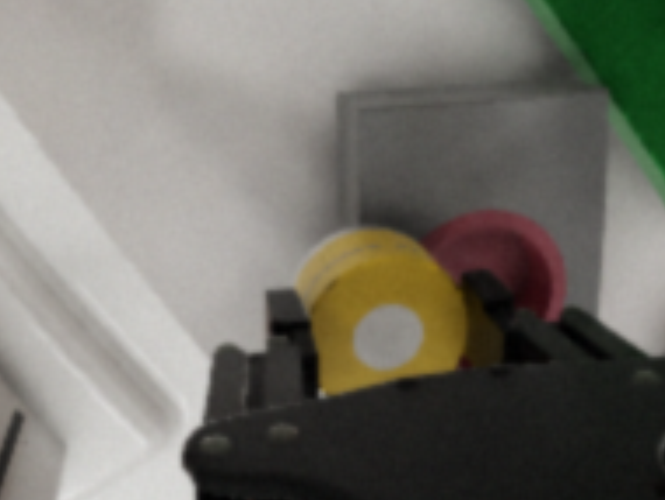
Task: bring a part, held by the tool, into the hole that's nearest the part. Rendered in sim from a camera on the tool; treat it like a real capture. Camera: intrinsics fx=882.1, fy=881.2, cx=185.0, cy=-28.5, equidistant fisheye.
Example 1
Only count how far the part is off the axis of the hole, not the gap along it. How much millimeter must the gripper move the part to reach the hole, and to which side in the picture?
32.4 mm to the right

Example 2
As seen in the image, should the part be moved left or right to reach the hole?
Right

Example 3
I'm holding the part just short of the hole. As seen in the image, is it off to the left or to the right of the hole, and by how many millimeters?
To the left, 32.4 mm

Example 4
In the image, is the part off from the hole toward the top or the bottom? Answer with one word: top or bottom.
top
